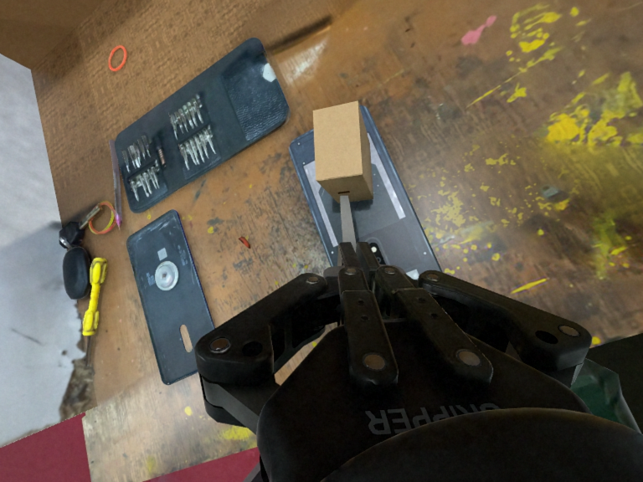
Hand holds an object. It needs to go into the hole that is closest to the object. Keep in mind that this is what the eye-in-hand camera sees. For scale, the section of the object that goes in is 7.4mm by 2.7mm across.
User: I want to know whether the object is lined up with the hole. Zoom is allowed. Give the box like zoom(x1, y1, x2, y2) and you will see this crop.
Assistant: zoom(300, 160, 400, 260)
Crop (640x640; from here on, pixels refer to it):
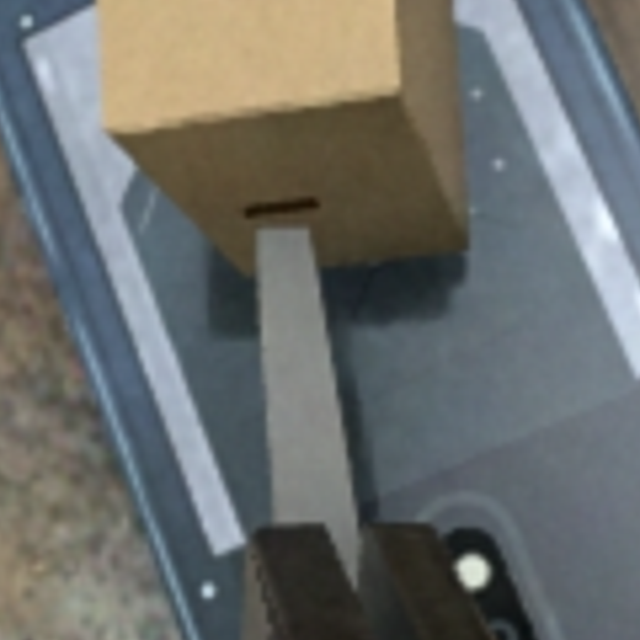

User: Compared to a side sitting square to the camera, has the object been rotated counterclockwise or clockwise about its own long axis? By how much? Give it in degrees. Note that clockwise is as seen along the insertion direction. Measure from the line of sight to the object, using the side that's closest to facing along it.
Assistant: Can't tell exactly from this view: somewhere between 45° clockwise and 6° clockwise. A closer look or another angle would help.

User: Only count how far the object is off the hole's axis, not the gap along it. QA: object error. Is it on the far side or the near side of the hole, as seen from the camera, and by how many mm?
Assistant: Near side, 6.4 mm

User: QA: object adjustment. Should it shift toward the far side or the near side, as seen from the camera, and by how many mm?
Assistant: Far side, 6.4 mm

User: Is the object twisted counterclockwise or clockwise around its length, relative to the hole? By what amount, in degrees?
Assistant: Unclear from this view: probably between 38° clockwise and 1° counterclockwise. A closer look or another angle would help.

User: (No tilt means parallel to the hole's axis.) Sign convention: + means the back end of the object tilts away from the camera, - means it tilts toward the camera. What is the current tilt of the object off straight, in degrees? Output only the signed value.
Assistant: -23

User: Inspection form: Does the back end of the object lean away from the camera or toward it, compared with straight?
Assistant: The back end leans 23° toward the camera.

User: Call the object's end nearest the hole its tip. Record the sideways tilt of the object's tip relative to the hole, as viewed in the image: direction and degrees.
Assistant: Left, 3°

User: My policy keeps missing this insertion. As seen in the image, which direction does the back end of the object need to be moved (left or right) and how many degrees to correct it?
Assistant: Left, 3 degrees
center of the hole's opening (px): [278, 208]
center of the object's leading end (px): [282, 233]
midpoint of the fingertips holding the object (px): [333, 614]
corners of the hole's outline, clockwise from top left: [234, 207], [314, 197], [322, 208], [243, 218]
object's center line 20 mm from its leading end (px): [299, 378]
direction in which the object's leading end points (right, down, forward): [-0.05, -0.86, 0.50]
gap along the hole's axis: 4.9 mm
